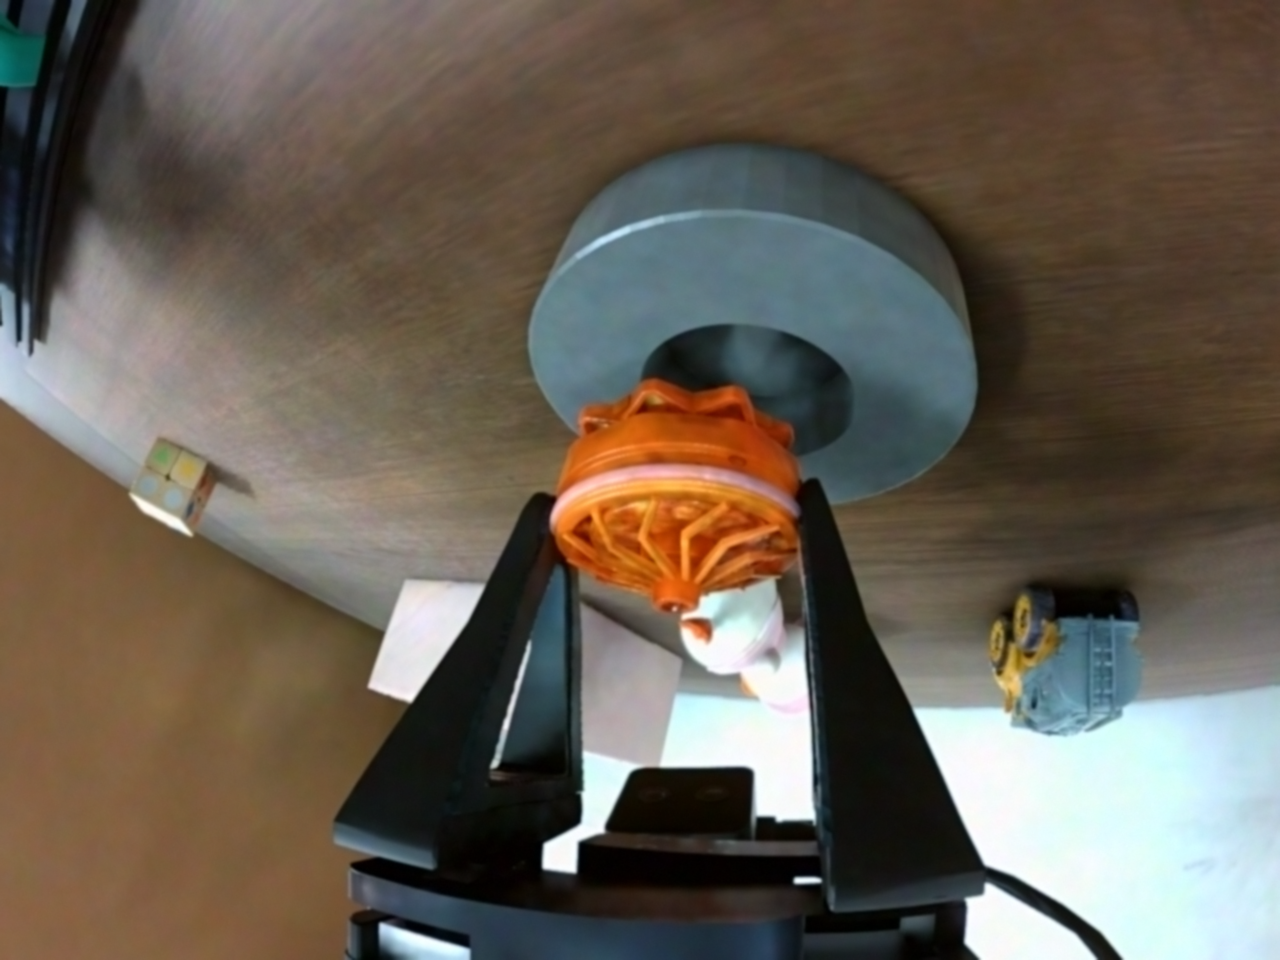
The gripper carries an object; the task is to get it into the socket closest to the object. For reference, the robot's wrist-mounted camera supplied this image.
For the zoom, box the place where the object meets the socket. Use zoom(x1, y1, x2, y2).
zoom(410, 160, 950, 700)
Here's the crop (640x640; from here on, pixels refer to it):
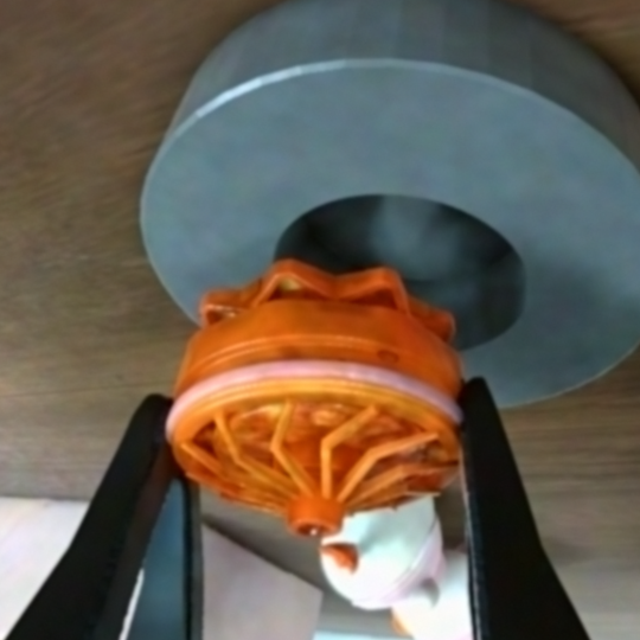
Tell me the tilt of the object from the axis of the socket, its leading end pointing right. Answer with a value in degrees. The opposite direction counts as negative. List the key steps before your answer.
Leading end at [323, 343]
30 mm back along its center line: [316, 494]
If it were straight, that would be at [290, 494]
The difference has a component of 26.1 px right
At about 6.01 px/mm, that's 26.1 / 6.01 = 4.3 mm
Its tail end leans asin(4.3 / 30) = 8° that way, so its leading end points left
Final answer: -8
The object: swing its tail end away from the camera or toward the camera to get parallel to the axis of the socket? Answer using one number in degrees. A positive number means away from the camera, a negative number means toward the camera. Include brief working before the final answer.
If it were straight, the object would be seen about 59° from end-on
It's seen about 56° from end-on
Its tail end leans 59 - 56 = 3° toward the camera, so its leading end points away from the camera
Final answer: 3
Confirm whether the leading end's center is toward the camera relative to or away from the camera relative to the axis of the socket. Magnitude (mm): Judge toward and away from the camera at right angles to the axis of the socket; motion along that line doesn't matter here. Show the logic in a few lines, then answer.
Leading end at [323, 343], socket at [399, 285]
Gap along the axis ≈ 19.7 mm
Pushed straight in, it lands at [340, 261]
Its miss has a component of 12.4 px toward the camera
Scale that way ≈ 3.0 px/mm
Offset = 12.4 / 3.0 = 4.1 mm
Final answer: 4.1 mm toward
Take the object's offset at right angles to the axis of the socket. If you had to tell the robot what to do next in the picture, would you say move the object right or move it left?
I'd say move it right.
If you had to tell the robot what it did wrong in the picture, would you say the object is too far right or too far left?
I'd say it's too far left.
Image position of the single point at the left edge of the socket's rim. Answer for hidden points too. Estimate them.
[272, 262]
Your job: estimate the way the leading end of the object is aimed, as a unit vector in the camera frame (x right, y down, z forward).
[0.07, -0.85, 0.51]
